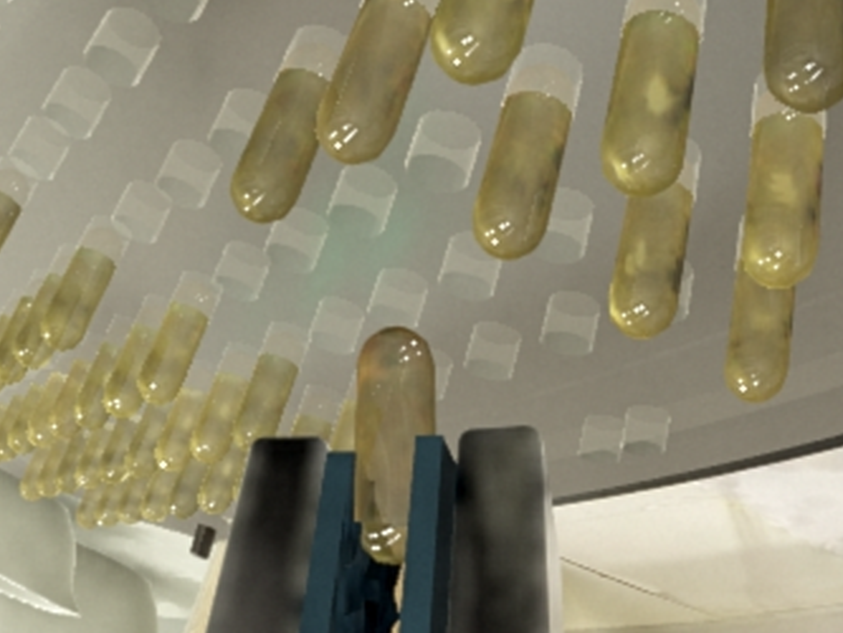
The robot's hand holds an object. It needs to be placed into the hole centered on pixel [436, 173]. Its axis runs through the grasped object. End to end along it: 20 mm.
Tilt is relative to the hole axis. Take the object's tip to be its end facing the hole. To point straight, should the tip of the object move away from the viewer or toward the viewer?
toward
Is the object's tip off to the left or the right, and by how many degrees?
The left, 15°
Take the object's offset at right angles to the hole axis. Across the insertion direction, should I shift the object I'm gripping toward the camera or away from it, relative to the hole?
I should shift it away from the camera.
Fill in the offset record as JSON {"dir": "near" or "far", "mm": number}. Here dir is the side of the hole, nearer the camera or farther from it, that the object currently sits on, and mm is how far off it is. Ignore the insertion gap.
{"dir": "near", "mm": 8}
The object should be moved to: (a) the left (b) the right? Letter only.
a
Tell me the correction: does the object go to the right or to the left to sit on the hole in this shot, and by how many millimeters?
To the left, 1 millimeter
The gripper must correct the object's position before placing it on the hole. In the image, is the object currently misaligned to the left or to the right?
To the right
